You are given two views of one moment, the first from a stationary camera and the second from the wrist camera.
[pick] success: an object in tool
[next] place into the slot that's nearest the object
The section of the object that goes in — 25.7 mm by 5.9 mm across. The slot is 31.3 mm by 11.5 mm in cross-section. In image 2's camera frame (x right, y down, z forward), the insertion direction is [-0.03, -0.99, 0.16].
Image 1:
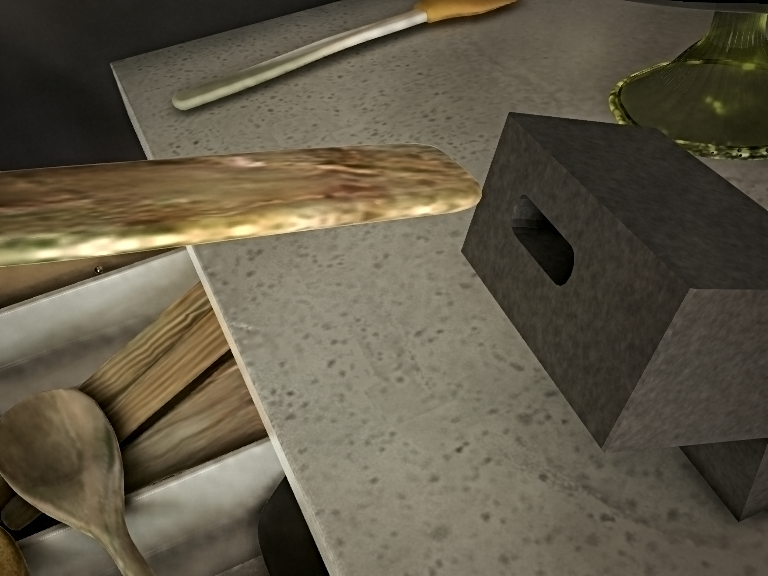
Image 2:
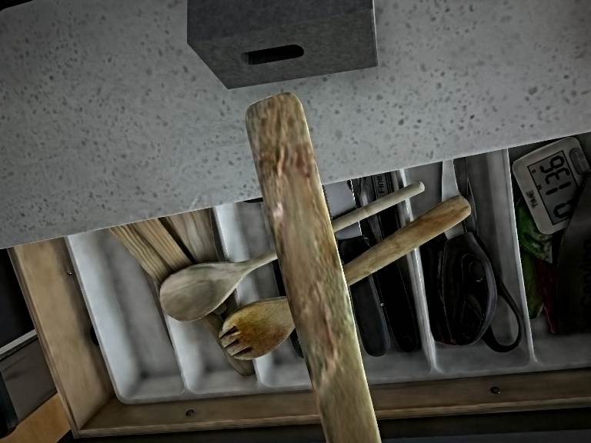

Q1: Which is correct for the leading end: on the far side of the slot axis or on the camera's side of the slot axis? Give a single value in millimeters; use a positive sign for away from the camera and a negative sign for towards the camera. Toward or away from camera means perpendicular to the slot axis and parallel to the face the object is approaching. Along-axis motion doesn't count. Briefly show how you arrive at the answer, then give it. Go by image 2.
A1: Image 2: leading end at (269, 97), slot at (271, 55)
Image 1: leading end at (461, 173), slot at (540, 239)
Let g be the gap along the axis, d the offset away from image 2's camera, and s the offset to the right in image 2
s ≈ -1.7 mm
In image 2 it looks 16.5 mm out along the axis: 0.86 g + 0.52 d = 16.5
In image 1 it looks -14.1 mm across the axis (down is positive): 0.67 d + 0.74 s = -14.1
Solving: g = 30.8 mm, d = -19.2 mm
Final answer: -19.2
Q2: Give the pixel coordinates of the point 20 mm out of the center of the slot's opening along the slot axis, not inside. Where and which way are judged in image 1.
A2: (472, 236)
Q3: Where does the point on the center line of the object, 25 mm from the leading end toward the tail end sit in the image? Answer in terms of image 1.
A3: (365, 183)
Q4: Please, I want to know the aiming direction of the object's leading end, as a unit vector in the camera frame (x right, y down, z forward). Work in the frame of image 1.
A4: [0.85, -0.16, 0.50]
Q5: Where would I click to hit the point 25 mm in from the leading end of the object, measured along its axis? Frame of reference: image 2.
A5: (283, 152)
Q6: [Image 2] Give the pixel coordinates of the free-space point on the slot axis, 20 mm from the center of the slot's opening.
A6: (272, 94)
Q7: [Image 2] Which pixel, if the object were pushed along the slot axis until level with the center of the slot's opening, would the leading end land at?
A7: (267, 30)
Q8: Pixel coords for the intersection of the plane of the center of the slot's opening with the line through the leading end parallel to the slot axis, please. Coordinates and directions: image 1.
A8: (575, 181)
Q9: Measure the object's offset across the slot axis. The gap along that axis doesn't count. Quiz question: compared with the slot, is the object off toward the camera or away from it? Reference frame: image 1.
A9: Toward it
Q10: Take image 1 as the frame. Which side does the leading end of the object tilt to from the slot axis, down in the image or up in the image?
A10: Up
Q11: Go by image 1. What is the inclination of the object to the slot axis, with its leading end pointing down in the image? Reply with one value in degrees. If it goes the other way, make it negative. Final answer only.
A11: -9
